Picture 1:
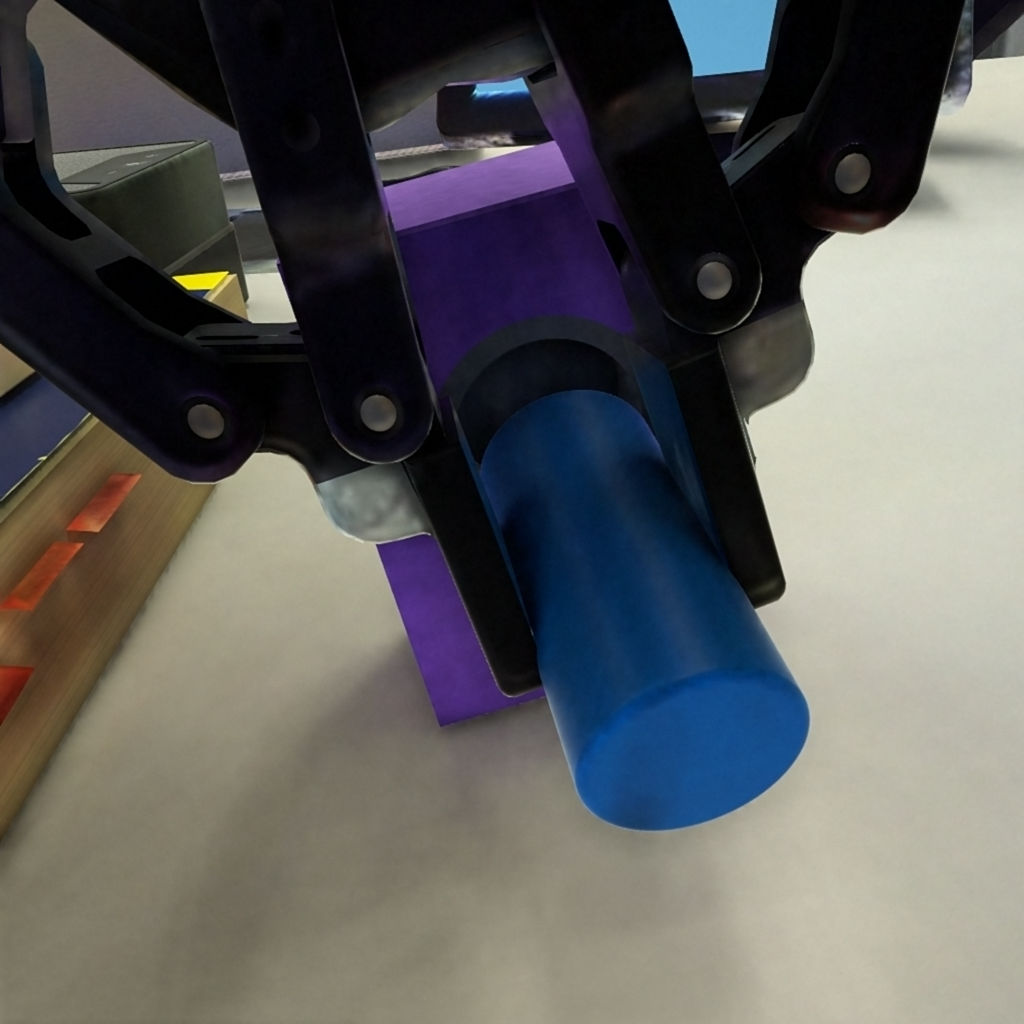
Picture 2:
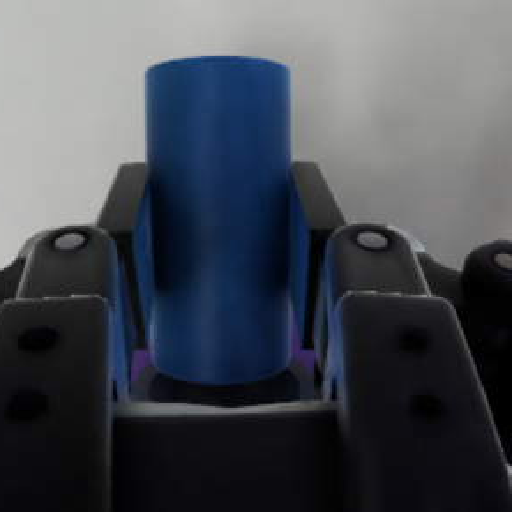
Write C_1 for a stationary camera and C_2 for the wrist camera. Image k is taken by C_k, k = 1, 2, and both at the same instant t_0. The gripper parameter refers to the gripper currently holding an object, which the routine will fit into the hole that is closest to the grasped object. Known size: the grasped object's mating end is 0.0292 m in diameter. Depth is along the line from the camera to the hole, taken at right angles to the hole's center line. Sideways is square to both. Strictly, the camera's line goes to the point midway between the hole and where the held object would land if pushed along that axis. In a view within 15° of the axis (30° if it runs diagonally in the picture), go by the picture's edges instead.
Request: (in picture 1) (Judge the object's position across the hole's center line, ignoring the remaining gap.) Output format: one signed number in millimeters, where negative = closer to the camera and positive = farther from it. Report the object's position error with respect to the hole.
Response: 4.9
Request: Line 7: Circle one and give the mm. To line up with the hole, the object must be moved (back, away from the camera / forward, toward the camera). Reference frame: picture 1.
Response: Forward, toward the camera, 4.9 mm
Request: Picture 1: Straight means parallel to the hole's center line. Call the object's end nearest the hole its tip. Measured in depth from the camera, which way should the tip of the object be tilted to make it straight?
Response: Away from the camera
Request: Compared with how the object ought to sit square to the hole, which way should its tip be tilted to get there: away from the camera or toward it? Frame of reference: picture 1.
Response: Away from the camera
